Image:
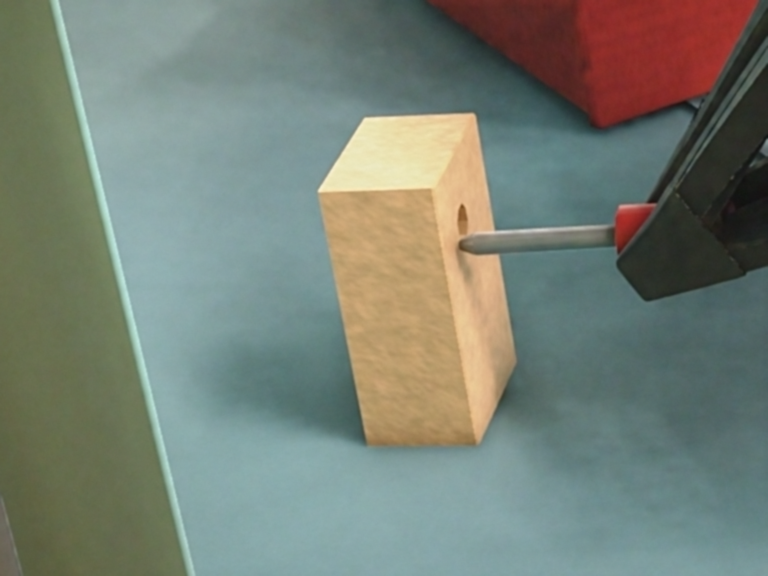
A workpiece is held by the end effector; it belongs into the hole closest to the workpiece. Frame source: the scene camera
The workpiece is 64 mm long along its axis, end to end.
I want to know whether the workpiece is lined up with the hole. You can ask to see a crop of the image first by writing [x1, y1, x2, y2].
[420, 160, 590, 330]
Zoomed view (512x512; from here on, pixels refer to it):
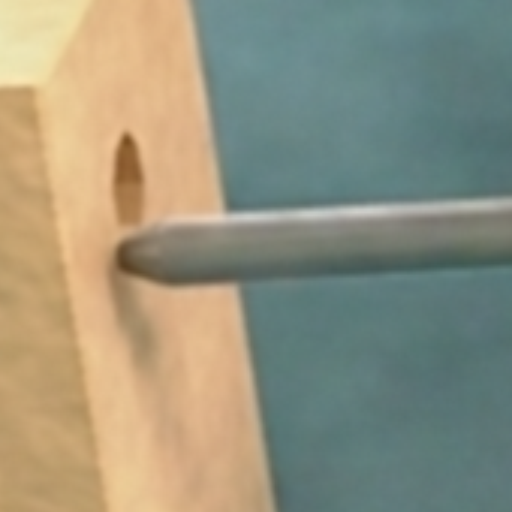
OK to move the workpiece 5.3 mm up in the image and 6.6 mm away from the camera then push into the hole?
No. Tilt the workpiece's tail end 3 degrees toward the camera, pivoting on its leading end. Then make that move, and push it straight in.
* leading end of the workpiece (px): [118, 256]
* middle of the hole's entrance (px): [128, 187]
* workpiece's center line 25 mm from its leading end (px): [435, 239]
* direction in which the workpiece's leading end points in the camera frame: [-0.96, 0.05, 0.26]
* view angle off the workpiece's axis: 76 degrees
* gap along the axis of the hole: 1.0 mm
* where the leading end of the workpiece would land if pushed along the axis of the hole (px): [106, 256]
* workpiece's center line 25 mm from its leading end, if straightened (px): [432, 247]
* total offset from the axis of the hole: 8.5 mm
